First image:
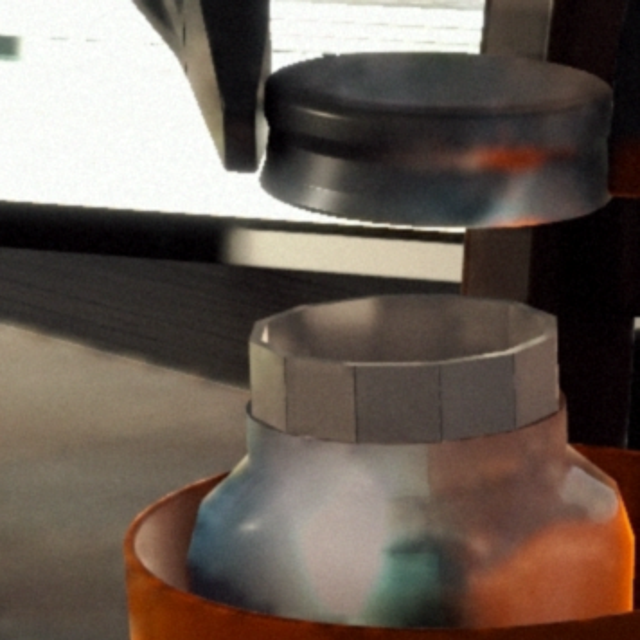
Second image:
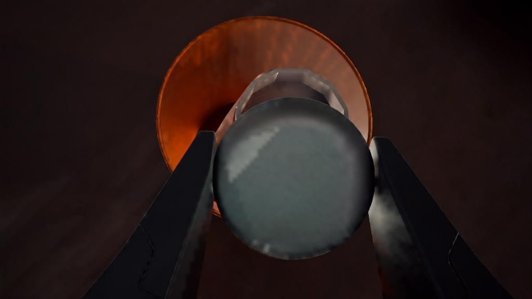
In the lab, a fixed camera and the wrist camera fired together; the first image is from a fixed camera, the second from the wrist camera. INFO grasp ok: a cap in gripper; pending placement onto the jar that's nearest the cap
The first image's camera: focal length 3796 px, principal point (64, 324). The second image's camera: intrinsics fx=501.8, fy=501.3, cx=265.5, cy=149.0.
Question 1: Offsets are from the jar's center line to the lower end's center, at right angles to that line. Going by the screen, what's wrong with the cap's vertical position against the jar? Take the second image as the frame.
It's low
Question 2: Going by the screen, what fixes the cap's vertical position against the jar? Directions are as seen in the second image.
Bring it higher
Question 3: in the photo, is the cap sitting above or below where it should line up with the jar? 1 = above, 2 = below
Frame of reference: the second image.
2
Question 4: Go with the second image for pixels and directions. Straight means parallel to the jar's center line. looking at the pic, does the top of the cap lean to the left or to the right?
left
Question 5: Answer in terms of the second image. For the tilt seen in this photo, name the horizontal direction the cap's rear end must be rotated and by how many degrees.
Right, 4°
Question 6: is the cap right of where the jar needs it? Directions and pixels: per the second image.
no
